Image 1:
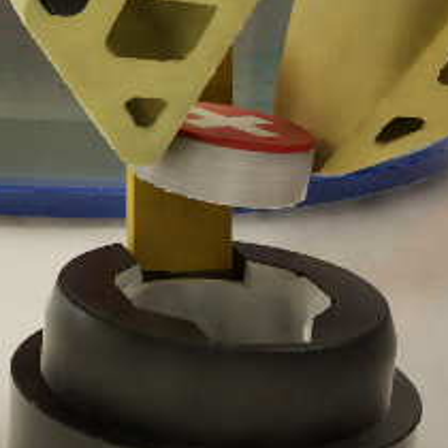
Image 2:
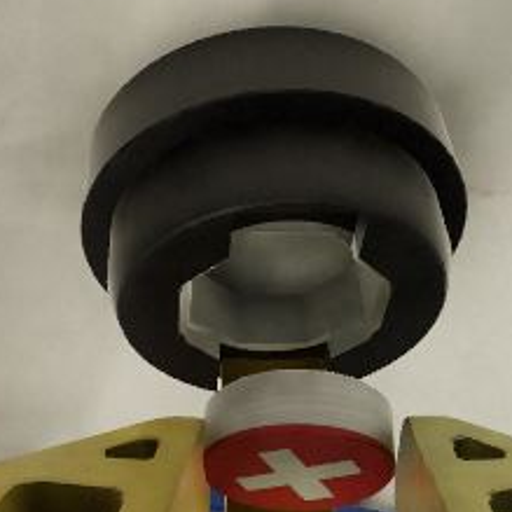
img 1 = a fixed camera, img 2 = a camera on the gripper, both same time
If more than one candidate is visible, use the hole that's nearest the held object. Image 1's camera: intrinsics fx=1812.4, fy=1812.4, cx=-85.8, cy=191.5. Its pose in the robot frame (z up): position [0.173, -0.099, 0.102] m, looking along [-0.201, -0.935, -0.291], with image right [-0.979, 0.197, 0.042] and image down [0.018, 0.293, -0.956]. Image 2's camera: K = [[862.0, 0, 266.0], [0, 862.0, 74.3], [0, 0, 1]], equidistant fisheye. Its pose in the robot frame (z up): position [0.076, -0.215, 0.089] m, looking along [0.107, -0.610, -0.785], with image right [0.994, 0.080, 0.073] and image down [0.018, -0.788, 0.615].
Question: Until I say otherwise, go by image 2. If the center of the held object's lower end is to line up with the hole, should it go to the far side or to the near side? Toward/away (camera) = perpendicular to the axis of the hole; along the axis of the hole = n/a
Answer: near side
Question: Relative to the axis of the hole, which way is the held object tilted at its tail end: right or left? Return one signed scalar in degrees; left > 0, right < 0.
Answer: +6
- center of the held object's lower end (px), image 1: [216, 183]
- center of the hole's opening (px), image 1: [227, 293]
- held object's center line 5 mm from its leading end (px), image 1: [223, 144]
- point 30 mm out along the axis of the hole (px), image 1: [250, 58]
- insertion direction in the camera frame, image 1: [-0.04, 0.96, 0.29]
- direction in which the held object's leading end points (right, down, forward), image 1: [-0.14, 0.96, 0.25]
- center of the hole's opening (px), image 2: [285, 305]
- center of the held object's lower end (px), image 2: [298, 415]
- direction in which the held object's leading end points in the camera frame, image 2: [0.03, -0.62, 0.78]
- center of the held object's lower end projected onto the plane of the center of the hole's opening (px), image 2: [288, 327]
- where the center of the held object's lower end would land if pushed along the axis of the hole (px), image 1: [207, 280]
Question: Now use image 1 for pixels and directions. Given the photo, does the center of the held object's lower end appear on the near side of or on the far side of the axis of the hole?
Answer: far side
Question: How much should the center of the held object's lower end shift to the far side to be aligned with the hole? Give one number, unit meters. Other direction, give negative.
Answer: -0.0042
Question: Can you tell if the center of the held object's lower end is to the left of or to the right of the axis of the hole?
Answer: left
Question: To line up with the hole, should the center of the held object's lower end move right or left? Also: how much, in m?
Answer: right, 0.0026 m
